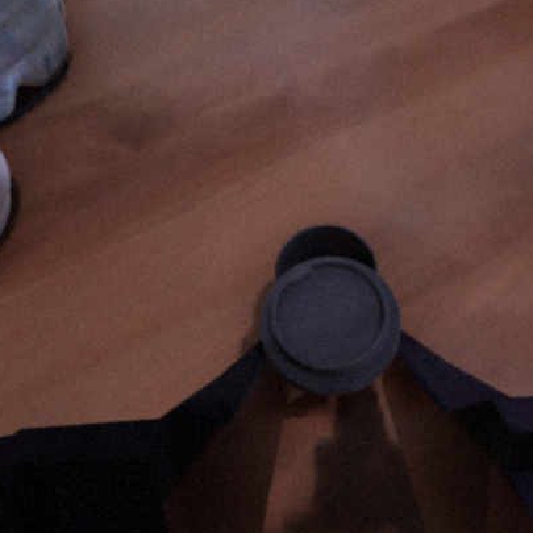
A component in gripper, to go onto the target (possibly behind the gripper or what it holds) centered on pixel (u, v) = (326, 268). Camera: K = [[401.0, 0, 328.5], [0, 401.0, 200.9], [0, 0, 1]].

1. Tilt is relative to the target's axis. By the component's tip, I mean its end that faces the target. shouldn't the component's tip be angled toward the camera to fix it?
no
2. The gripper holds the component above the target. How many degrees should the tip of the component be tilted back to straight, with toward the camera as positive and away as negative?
-5°
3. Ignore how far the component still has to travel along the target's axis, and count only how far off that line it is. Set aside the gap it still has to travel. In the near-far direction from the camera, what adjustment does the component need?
Move it farther from the camera.
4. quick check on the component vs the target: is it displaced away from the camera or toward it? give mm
toward the camera, 17.5 mm
